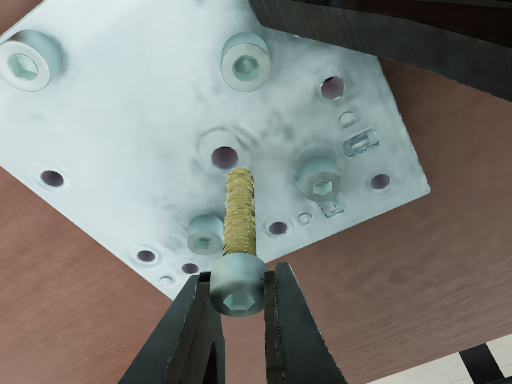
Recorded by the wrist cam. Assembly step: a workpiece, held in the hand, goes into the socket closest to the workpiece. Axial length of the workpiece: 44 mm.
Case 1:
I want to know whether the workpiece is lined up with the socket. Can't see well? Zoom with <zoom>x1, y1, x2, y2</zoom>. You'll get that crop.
<zoom>190, 90, 340, 240</zoom>
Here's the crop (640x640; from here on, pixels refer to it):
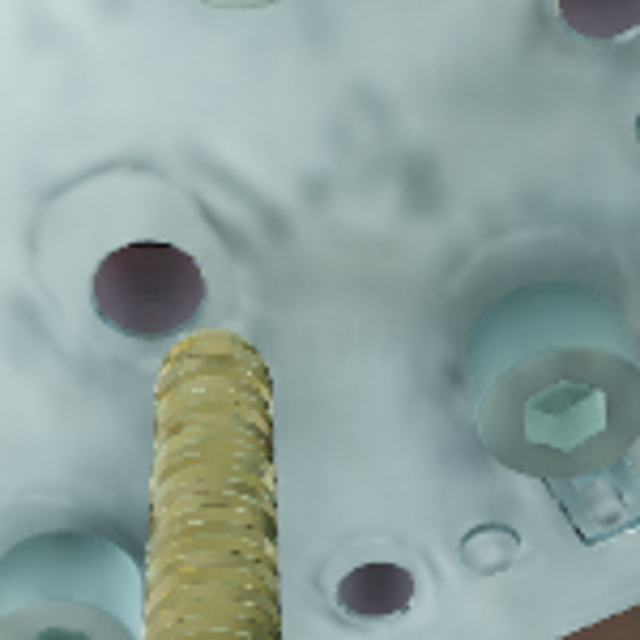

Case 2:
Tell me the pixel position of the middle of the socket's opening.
(148,290)

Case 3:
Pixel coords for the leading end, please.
(216,361)

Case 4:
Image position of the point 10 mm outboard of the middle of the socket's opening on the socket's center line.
(145,372)

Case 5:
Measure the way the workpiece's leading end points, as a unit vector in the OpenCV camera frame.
[-0.03, -0.63, 0.78]

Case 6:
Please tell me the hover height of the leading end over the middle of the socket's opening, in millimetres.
9.5

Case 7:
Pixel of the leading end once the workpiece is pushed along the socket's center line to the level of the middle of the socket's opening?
(215,285)

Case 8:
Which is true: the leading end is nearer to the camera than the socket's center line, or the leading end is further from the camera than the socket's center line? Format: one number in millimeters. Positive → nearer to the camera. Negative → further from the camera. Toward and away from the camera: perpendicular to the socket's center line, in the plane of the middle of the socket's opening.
+0.5

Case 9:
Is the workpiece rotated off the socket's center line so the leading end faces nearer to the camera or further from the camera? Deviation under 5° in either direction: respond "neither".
neither

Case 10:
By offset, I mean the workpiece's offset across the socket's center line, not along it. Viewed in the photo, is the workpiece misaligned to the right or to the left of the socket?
Right

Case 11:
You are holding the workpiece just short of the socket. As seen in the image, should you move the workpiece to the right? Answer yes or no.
No
